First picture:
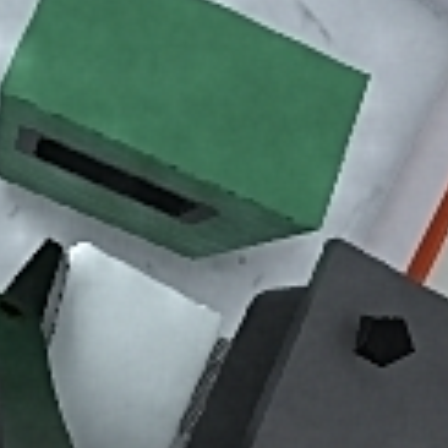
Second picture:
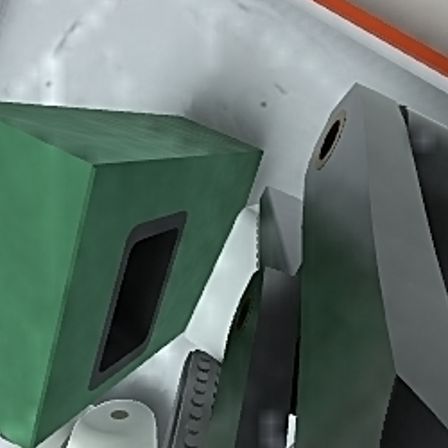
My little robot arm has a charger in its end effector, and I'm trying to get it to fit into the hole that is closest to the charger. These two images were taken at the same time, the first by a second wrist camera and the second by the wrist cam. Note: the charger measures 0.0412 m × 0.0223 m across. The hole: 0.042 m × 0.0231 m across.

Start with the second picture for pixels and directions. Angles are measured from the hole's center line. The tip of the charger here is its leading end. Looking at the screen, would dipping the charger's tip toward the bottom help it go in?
Yes
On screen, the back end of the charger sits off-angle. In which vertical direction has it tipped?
Down
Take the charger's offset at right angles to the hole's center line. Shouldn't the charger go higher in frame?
No
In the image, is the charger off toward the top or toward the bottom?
Top
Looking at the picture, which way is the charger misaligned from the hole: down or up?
Up
